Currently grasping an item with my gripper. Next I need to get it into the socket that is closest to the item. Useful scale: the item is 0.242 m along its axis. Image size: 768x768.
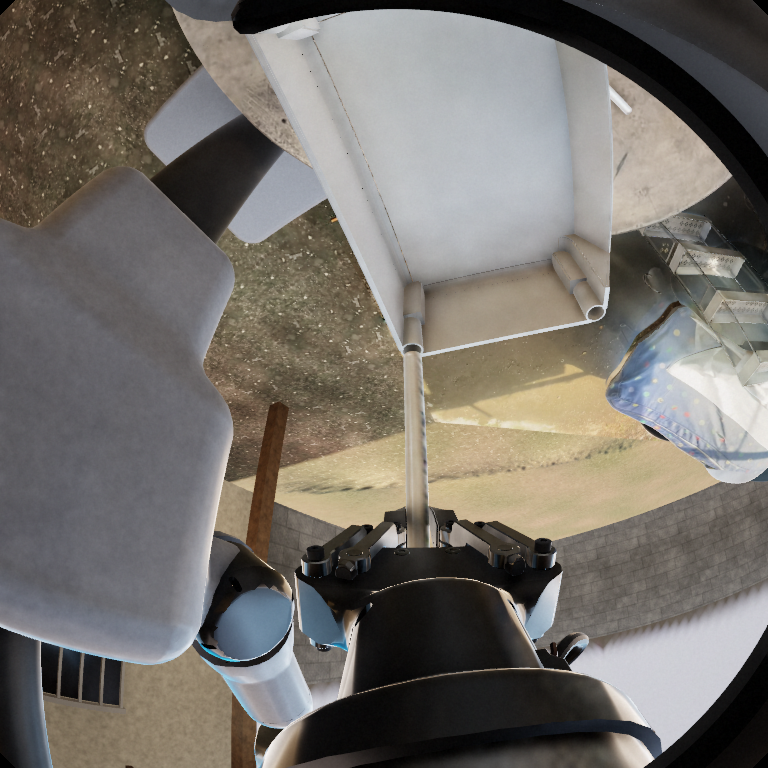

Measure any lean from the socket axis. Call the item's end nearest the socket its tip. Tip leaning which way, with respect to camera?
Toward the camera.
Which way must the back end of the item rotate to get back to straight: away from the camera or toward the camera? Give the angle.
Toward the camera, 4°
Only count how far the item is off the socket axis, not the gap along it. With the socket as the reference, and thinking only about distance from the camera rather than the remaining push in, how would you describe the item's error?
Closer to the camera than the target
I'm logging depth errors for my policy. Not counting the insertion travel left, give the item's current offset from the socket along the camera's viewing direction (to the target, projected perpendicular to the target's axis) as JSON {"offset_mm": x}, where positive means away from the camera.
{"offset_mm": -4}
